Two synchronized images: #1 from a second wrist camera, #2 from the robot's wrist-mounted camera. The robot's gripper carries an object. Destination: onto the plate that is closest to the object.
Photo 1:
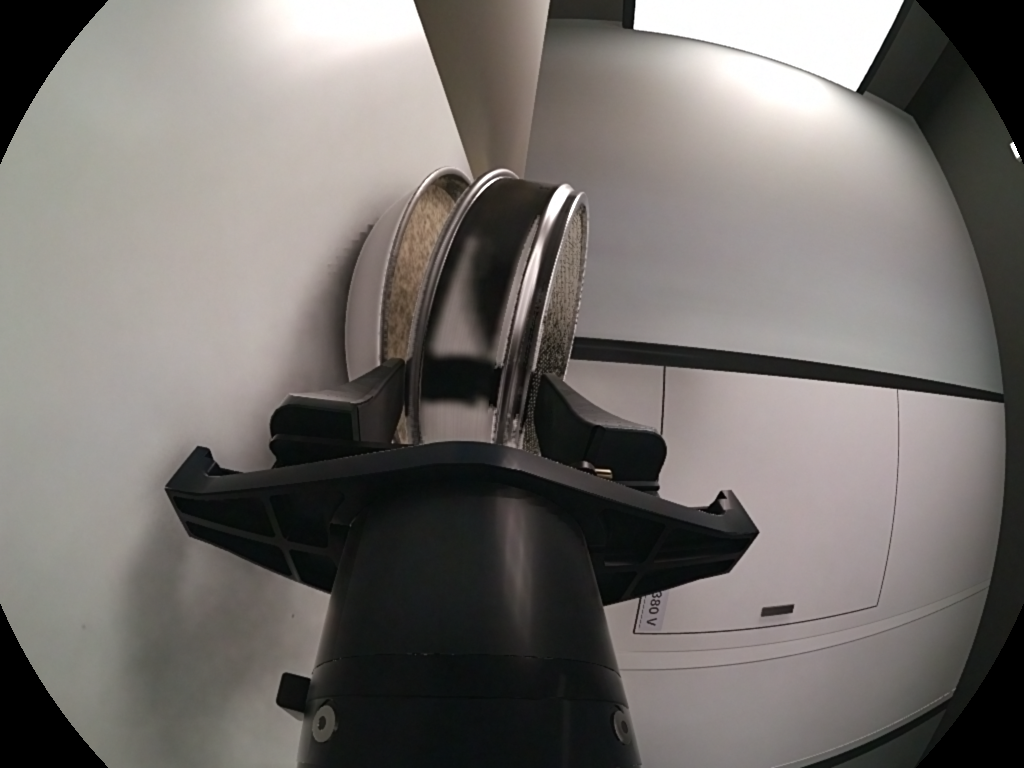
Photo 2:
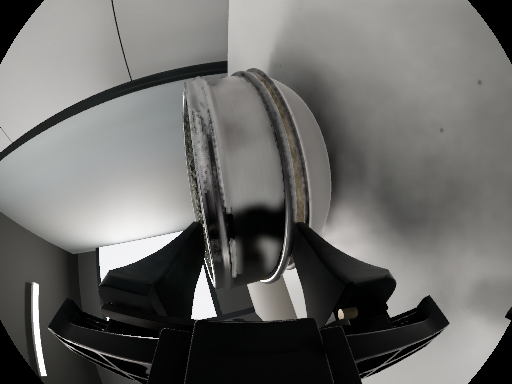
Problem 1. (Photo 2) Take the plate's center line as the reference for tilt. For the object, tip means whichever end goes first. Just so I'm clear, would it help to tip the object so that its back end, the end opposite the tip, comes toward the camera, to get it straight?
No
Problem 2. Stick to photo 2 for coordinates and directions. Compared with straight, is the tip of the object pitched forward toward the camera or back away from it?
The tip is pitched back away from the camera.
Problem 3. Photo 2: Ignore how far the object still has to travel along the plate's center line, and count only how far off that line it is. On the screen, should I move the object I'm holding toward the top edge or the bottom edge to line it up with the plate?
top
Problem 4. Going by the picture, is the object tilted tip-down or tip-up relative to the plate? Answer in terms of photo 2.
tip-down
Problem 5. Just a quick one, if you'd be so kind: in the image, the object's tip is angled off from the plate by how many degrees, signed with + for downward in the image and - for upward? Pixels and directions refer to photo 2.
+3°
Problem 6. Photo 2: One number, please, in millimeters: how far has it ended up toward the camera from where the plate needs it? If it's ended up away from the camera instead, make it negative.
+11.0 mm
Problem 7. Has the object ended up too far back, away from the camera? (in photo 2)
No
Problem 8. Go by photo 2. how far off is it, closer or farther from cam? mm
closer, 11.0 mm
